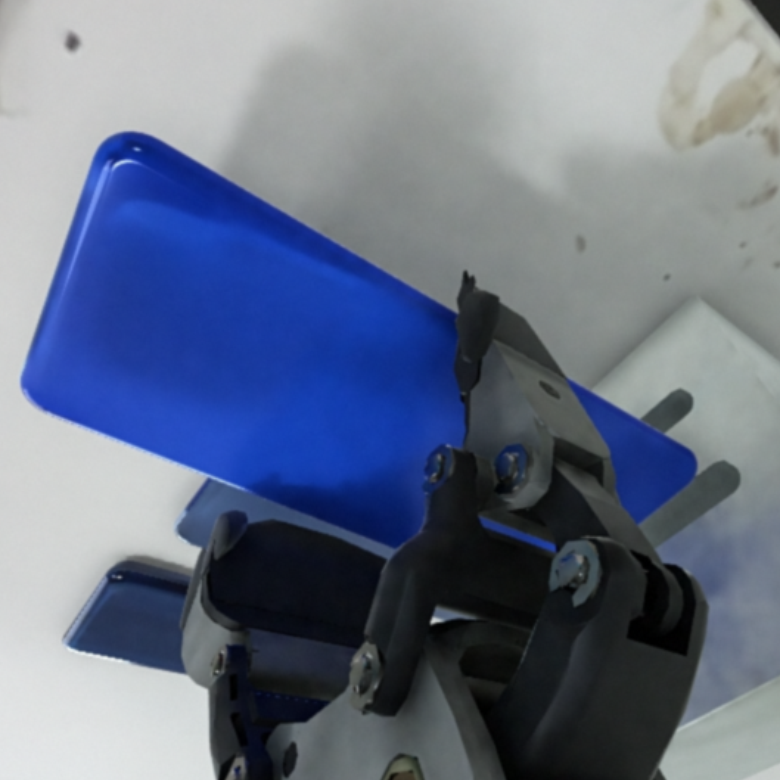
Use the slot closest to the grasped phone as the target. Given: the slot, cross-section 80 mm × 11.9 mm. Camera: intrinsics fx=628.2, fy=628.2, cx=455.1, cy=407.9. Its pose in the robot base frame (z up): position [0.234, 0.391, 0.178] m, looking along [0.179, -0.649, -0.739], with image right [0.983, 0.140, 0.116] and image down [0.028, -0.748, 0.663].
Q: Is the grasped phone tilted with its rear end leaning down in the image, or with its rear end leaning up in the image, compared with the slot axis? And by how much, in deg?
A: Up, 1.1 deg
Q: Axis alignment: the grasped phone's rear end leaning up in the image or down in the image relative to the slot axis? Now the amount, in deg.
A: Up, 1.1 deg
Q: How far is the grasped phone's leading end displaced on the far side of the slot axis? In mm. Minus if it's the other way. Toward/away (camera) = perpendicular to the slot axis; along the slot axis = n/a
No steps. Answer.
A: +3.8
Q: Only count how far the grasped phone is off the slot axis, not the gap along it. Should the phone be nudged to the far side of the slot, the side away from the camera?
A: No
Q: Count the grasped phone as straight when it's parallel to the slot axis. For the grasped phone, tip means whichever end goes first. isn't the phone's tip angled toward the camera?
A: yes
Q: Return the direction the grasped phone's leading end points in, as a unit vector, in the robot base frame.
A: [0.89, -0.45, 0.09]
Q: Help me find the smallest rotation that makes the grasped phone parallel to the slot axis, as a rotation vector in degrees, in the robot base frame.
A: [2, 4, -3]
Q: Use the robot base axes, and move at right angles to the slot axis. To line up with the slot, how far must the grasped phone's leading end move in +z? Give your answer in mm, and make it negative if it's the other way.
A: +2.9
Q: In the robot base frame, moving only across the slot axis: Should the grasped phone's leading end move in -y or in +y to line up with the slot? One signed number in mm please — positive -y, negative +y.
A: -2.2
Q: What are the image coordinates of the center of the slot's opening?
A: (632, 544)
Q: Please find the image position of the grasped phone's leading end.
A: (615, 537)
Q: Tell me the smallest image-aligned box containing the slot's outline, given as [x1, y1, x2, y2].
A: [542, 452, 746, 623]
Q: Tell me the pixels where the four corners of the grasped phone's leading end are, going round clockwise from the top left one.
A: (544, 586), (695, 462), (703, 478), (547, 602)
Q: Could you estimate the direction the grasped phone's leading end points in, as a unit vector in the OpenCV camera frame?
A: [0.82, 0.42, 0.39]
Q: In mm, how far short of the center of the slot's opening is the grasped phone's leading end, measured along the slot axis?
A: 3.5 mm
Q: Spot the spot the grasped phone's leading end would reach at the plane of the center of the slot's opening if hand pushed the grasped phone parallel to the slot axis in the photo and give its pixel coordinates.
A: (623, 541)
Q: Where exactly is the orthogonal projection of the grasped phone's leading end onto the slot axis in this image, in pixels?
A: (624, 541)
